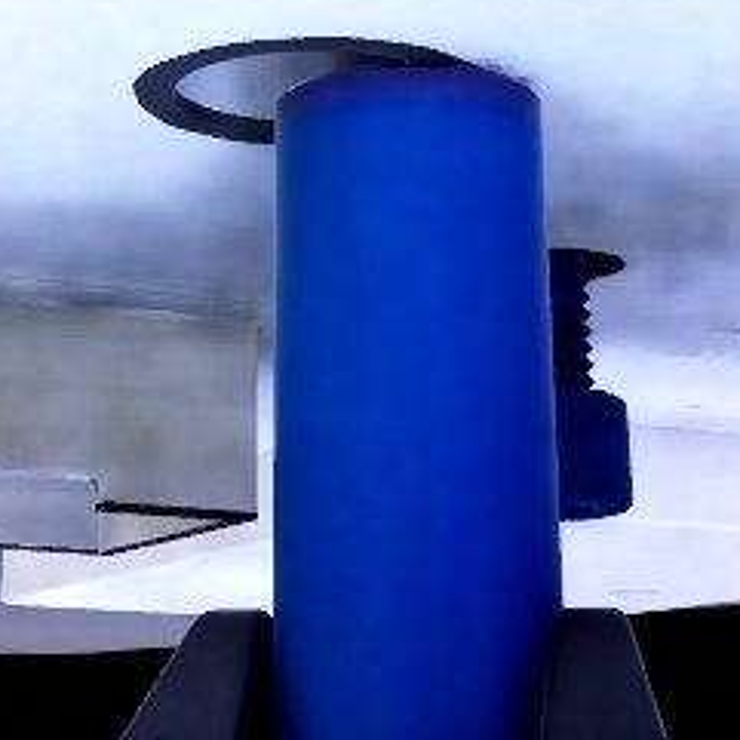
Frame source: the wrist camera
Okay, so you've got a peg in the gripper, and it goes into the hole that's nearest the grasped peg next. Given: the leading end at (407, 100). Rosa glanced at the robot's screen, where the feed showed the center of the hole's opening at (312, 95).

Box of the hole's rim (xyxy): [172, 50, 454, 135]
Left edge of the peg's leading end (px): (274, 101)
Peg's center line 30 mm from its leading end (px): (421, 622)
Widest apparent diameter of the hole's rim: 281 px
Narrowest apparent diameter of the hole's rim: 84 px
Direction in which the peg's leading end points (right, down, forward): [0.01, -0.92, 0.40]
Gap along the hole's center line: 0.4 mm
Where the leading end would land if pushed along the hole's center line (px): (407, 94)
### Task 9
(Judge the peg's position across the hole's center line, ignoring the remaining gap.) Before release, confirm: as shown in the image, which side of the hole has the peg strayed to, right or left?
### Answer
Right
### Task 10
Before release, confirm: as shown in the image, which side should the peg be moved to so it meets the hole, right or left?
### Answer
Left
